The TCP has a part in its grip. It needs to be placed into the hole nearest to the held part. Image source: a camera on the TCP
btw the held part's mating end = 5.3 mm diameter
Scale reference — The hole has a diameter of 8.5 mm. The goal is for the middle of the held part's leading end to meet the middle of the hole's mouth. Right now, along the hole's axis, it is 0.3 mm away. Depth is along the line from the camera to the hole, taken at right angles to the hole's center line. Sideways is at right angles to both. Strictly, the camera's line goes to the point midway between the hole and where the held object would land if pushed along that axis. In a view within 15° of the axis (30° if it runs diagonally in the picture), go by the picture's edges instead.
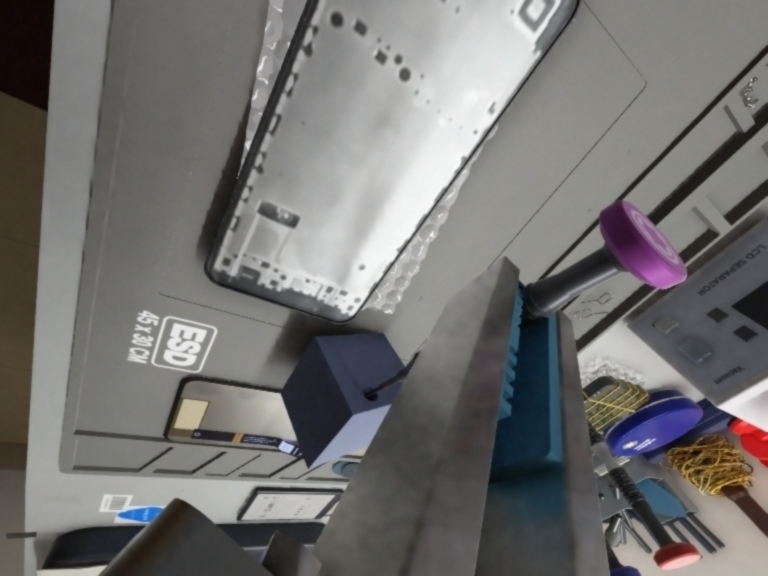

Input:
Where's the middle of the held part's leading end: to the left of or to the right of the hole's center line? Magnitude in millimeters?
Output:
Left, 1.1 mm
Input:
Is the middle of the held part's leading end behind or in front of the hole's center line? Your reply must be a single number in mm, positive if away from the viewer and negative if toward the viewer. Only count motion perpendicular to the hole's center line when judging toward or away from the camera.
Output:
-4.0
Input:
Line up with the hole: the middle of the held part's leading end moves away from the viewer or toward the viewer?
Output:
Away
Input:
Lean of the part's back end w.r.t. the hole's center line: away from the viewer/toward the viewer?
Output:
Toward
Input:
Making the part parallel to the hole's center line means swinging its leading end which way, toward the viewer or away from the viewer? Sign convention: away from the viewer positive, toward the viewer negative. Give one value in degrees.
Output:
-16.9
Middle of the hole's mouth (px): [370, 393]
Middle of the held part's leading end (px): [364, 396]
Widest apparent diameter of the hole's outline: 18 px
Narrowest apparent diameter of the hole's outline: 12 px
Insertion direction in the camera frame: [-0.51, 0.74, 0.45]
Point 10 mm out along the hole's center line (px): [380, 380]
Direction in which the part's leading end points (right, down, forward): [-0.51, 0.50, 0.70]
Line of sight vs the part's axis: 31.3 degrees
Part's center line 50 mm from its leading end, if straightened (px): [425, 322]
